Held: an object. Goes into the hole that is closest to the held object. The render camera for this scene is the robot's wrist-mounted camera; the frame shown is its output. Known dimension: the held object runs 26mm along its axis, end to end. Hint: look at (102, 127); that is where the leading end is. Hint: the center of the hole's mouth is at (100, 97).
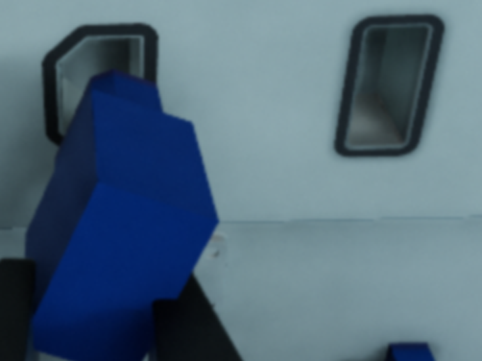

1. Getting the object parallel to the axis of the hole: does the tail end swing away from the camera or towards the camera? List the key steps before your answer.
If it were straight, the object would be seen about 42° from end-on
It's seen about 34° from end-on
Its tail end leans 42 - 34 = 8° towards the camera, so its leading end points away from the camera
Answer: away
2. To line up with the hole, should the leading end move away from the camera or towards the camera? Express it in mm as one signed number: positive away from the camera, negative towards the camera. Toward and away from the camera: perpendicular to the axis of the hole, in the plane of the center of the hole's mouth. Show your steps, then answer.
Leading end at (102, 127), hole at (100, 97)
Gap along the axis ≈ 5.4 mm
Pushed straight in, it lands at (99, 99)
Its miss has a component of 1.4 px away from the camera
Scale that way ≈ 5.97 px/mm
Offset = 1.4 / 5.97 = 0.2 mm
Answer: -0.2
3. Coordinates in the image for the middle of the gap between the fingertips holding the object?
(104, 274)
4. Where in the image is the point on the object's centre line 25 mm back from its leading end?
(115, 276)
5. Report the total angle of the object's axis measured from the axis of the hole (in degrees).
8°
